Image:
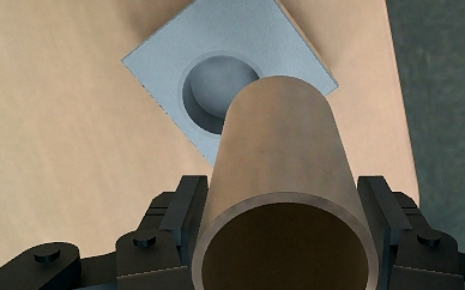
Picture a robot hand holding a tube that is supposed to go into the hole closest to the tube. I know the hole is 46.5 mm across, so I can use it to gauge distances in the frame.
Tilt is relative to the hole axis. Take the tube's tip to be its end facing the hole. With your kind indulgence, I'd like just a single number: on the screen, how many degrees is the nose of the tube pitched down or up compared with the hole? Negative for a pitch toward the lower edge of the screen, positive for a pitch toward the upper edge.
+3.6°
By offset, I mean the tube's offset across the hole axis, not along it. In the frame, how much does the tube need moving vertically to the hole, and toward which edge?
8.7 mm, toward the bottom edge
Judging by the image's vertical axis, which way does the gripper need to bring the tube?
Down
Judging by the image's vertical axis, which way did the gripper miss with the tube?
Up
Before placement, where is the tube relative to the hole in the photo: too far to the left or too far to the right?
It's too far to the right.
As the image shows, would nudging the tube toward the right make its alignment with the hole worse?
Yes
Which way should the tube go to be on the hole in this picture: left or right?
left
